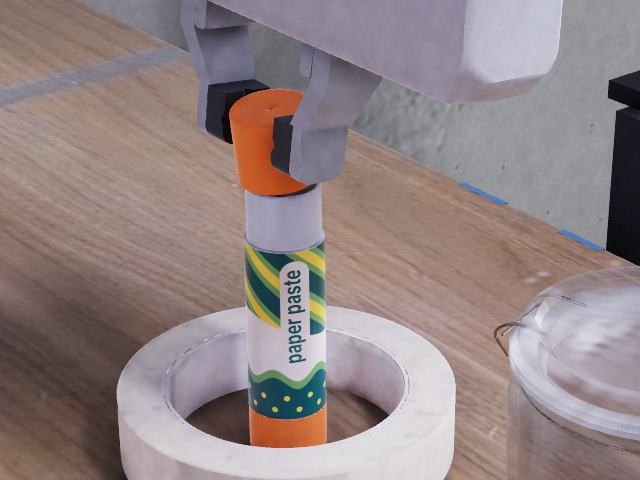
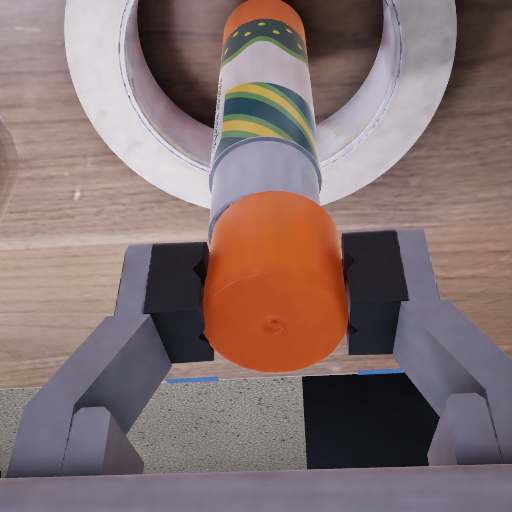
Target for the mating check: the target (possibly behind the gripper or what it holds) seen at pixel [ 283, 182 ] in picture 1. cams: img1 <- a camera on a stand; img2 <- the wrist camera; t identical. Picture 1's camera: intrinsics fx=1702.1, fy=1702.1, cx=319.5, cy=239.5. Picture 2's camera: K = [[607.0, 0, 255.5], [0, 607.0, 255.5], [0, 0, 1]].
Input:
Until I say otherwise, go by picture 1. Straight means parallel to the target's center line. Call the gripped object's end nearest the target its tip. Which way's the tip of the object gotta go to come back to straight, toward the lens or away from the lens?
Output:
Toward

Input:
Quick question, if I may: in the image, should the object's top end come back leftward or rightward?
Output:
It should come back 5° rightward.

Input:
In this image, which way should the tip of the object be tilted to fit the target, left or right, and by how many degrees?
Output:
Left, 5 degrees

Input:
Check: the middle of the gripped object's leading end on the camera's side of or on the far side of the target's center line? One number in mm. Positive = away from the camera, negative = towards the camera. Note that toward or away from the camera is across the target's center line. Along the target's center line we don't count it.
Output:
2

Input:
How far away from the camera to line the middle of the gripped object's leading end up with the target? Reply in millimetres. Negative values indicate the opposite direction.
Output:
-2
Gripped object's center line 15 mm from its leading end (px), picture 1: x=274, y=132
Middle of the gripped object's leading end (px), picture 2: x=275, y=245
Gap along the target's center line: 2 mm
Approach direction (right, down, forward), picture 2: [0.01, -0.70, 0.72]

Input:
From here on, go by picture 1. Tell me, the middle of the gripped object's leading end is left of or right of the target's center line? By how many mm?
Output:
1 mm left
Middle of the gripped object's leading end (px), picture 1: x=279, y=174
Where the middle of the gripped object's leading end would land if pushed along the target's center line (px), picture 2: x=274, y=238
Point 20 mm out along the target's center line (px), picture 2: x=266, y=310
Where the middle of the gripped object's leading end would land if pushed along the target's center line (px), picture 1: x=279, y=180
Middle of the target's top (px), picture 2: x=265, y=238
